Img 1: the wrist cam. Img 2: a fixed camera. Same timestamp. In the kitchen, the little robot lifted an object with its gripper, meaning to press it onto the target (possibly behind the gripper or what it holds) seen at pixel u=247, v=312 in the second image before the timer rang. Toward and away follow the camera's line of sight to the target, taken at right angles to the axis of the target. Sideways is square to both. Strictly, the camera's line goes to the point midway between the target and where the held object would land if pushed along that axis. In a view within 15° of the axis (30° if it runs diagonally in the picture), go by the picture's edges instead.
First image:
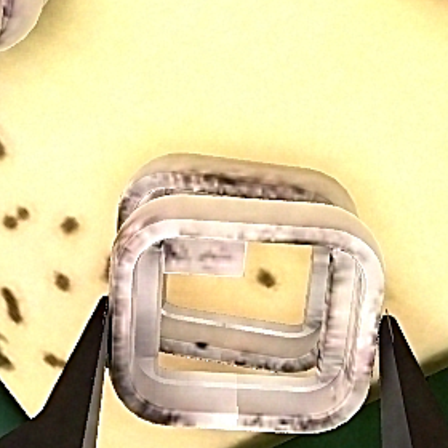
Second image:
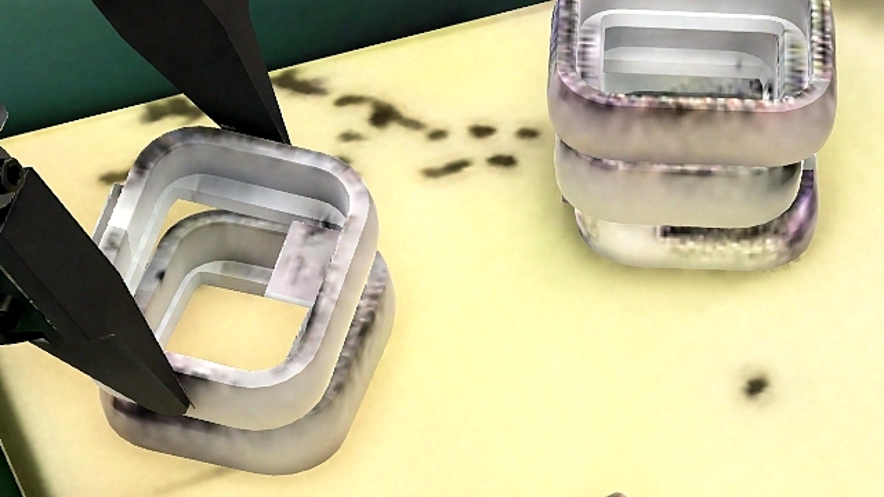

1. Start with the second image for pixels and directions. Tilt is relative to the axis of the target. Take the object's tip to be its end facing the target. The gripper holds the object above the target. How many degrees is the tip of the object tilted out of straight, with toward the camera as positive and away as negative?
-13°
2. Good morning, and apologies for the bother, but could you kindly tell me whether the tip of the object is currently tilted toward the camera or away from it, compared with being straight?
Away
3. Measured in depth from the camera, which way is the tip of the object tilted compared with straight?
Away from the camera
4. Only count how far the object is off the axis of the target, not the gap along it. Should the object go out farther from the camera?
Yes
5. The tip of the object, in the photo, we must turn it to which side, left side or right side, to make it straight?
left
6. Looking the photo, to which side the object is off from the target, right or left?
Left
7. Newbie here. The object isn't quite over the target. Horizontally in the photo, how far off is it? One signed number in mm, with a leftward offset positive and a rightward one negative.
+3 mm
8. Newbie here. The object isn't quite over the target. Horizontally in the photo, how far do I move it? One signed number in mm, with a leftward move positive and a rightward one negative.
-3 mm
